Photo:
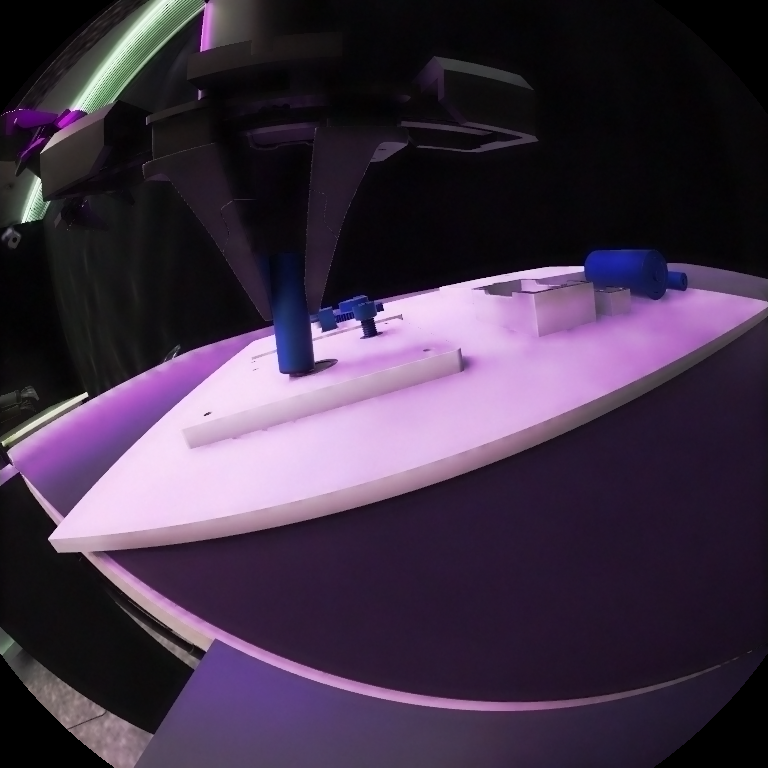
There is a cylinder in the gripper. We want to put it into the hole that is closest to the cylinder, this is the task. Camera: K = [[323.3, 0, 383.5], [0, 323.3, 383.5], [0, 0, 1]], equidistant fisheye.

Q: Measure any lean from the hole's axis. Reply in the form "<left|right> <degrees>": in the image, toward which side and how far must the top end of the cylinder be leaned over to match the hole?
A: left 11
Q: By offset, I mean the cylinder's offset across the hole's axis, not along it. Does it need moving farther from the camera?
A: Yes.
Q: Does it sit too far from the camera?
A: No.
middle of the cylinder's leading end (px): [297, 370]
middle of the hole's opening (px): [313, 367]
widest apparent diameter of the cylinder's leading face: 36 px
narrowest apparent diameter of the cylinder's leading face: 7 px
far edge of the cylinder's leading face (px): [296, 367]
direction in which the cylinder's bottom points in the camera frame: [0.06, 0.97, 0.25]
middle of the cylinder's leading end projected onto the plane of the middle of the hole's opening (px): [298, 374]
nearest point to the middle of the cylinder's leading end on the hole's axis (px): [312, 363]
